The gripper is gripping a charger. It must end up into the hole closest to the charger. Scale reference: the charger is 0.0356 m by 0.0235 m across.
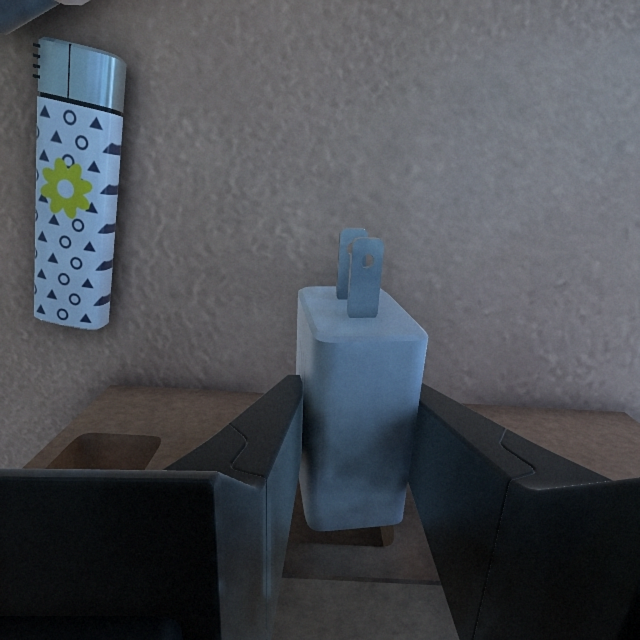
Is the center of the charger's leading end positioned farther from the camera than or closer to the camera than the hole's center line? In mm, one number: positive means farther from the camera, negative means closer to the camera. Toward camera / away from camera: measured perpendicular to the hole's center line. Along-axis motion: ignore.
1.5

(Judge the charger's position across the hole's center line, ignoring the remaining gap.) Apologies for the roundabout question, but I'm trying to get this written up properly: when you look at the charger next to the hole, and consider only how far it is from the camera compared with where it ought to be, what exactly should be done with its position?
Move it closer to the camera

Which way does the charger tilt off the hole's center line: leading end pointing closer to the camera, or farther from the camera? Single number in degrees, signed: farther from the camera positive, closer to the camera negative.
3.0

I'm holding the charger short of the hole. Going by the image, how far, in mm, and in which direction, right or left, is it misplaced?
1.1 mm, right

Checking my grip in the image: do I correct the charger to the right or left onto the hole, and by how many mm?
Left, 1.1 mm

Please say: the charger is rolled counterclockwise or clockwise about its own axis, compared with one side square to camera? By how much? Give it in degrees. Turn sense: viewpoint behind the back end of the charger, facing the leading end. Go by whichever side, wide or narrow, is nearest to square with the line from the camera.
14.5° counterclockwise

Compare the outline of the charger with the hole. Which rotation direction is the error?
Counterclockwise

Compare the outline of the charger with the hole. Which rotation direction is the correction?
Clockwise

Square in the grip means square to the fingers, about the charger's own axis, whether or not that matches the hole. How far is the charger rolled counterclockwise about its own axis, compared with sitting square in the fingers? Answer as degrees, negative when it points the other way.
7.0
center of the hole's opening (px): [337, 487]
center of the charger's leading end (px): [342, 476]
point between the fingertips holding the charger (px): [340, 395]
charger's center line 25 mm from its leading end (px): [348, 394]
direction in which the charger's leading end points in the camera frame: [-0.04, 0.94, 0.35]
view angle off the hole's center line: 51.2°
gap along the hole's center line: 2.2 mm
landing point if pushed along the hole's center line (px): [341, 483]
